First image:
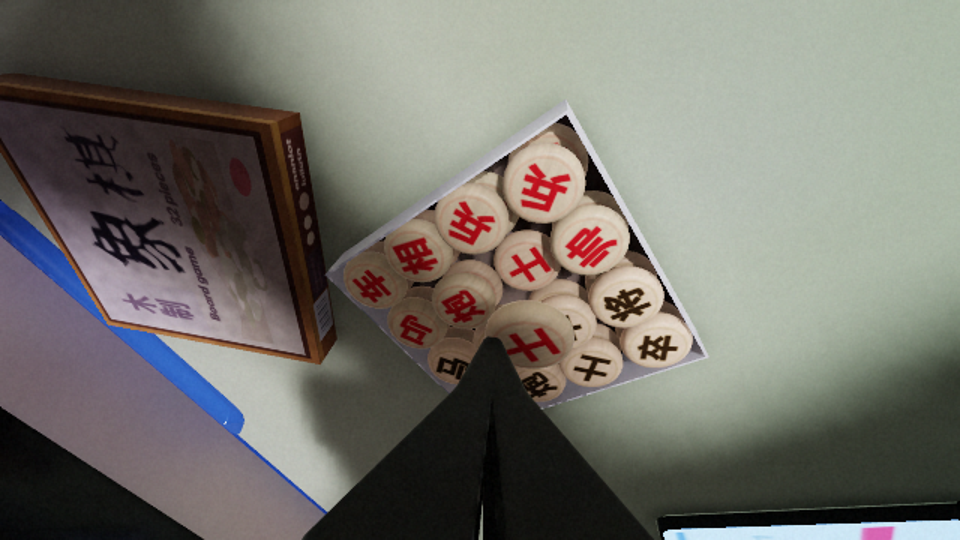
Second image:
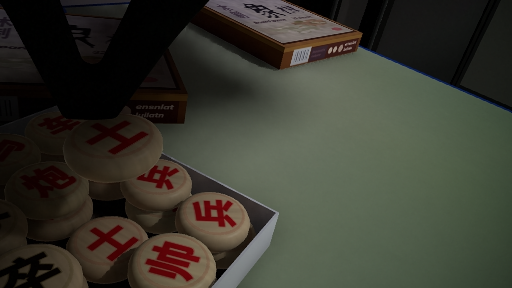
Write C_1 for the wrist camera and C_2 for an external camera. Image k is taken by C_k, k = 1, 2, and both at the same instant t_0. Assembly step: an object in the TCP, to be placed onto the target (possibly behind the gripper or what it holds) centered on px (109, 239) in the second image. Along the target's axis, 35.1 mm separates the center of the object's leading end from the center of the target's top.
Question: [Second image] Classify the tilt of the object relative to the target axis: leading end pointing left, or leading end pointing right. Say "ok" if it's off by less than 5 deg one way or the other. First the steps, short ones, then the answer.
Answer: Leading end at (116, 157)
10 mm back along its center line: (112, 128)
If it were straight, that would be at (117, 127)
The difference has a component of 5.0 px left
At about 3.83 px/mm, that's 5.0 / 3.83 = 1.3 mm
Its back end leans asin(1.3 / 10) = 7° that way, so its leading end points right
Answer: right

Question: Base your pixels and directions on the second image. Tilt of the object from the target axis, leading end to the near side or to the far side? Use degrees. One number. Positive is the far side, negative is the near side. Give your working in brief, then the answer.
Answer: Leading end at (116, 157)
10 mm back along its center line: (112, 128)
If it were straight, that would be at (117, 127)
The difference has a component of 0.6 px to the near side
At about 1.9 px/mm, that's 0.6 / 1.9 = 0.3 mm
Its back end leans asin(0.3 / 10) = 2° that way, so its leading end points to the far side
Answer: 2

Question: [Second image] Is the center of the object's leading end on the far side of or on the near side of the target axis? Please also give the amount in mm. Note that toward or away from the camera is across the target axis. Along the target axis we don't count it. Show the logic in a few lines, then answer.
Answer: The second image: leading end at (116, 157), target at (109, 239)
The first image: leading end at (529, 325), target at (526, 266)
Let g be the gap along the axis, d the offset away from the second image's camera, and s the offset to the right in the second image
s ≈ 1.3 mm
In the second image it looks 23.0 mm out along the axis: 0.7 g + 0.71 d = 23.0
In the first image it looks 2.4 mm across the axis (right is positive): -0.99 d + 0.17 s = 2.4
Solving: g = 35.1 mm, d = -2.2 mm
Answer: near side, 2.2 mm

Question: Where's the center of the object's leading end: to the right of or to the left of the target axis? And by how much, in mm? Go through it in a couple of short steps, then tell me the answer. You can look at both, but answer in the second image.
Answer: Leading end at (116, 157), target at (109, 239)
Gap along the axis ≈ 35.1 mm
Pushed straight on, it lands at (113, 244)
Its miss has a component of 4.1 px right
Scale that way ≈ 3.18 px/mm
Offset = 4.1 / 3.18 = 1.3 mm
Answer: right, 1.3 mm
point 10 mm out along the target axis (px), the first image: (525, 281)
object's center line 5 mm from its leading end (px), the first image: (528, 338)
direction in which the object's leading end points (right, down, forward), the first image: [0.14, -0.66, 0.74]
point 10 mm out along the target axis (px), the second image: (109, 217)
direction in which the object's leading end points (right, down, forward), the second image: [-0.08, 0.81, 0.58]
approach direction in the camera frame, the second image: [-0.20, 0.83, 0.52]
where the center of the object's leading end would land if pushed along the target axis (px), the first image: (533, 265)
